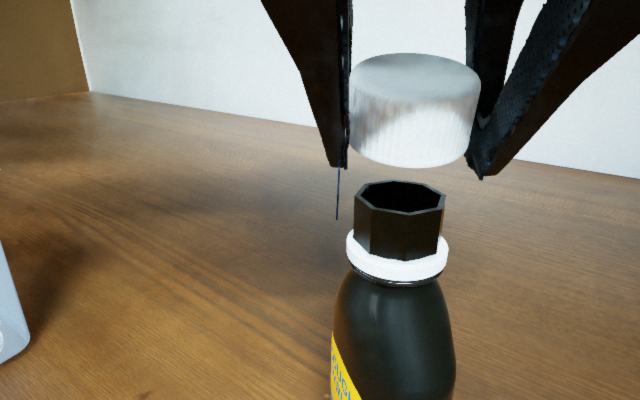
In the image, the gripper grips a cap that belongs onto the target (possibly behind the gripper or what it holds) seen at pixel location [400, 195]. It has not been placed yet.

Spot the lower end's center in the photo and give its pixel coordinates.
[405, 135]

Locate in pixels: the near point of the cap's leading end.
[401, 168]

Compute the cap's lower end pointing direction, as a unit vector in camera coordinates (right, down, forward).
[0.00, 0.79, 0.62]

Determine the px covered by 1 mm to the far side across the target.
1.4

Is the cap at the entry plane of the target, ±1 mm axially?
no

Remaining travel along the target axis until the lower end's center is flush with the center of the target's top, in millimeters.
17 mm

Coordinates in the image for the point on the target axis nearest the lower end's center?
[406, 134]

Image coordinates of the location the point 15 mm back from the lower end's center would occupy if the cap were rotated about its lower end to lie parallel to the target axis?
[410, 74]

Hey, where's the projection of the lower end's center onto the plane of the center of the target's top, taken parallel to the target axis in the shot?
[400, 197]

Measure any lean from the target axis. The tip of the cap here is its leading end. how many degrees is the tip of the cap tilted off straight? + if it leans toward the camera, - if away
-14.2°

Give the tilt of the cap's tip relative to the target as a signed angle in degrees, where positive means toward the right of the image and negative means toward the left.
-2.9°

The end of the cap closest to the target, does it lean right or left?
It leans left.

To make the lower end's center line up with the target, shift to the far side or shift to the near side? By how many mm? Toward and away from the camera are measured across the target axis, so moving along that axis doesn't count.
far side, 2 mm

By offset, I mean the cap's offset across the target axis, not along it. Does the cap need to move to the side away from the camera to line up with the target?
Yes
